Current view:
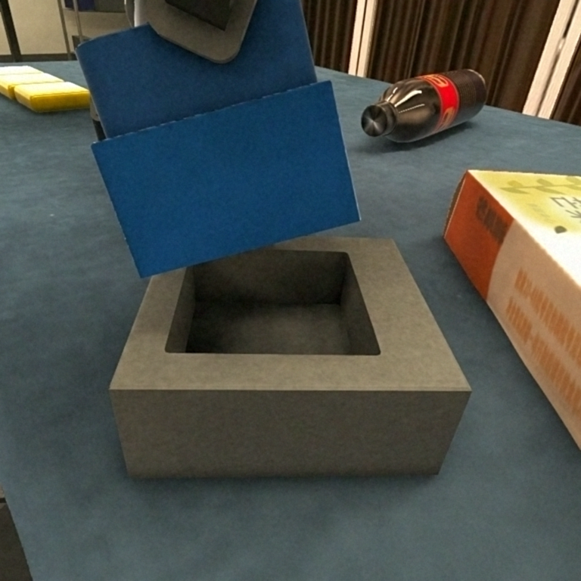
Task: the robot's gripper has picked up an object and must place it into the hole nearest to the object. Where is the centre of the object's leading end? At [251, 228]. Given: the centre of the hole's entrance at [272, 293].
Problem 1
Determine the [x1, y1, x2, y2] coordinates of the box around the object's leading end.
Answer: [138, 194, 362, 279]
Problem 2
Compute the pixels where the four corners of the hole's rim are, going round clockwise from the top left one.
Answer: [192, 247], [348, 251], [382, 355], [163, 353]
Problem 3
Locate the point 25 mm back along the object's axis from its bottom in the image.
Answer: [230, 155]
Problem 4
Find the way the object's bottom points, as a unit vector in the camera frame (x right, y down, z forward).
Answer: [0.25, 0.91, 0.32]
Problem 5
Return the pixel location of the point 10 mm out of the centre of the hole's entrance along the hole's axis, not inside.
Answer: [274, 269]
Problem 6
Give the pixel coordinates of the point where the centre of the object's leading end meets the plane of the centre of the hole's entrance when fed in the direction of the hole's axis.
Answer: [250, 279]
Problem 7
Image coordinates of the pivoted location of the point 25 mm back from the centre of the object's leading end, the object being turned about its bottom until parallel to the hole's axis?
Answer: [252, 156]
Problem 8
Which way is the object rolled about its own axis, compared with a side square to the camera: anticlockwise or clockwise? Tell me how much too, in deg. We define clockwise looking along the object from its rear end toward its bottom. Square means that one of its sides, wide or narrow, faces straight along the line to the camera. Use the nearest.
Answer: clockwise, 4°
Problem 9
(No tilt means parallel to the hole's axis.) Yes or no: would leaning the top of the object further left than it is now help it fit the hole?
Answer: no
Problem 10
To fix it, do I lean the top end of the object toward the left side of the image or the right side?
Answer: Right side
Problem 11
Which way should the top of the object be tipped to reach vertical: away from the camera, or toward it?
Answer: toward
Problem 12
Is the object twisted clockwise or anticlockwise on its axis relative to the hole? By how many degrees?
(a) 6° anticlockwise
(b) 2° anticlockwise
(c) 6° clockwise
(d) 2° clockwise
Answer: b
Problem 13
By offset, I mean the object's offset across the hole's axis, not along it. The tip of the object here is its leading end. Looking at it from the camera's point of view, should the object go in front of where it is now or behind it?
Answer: front
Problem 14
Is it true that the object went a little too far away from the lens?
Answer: Yes
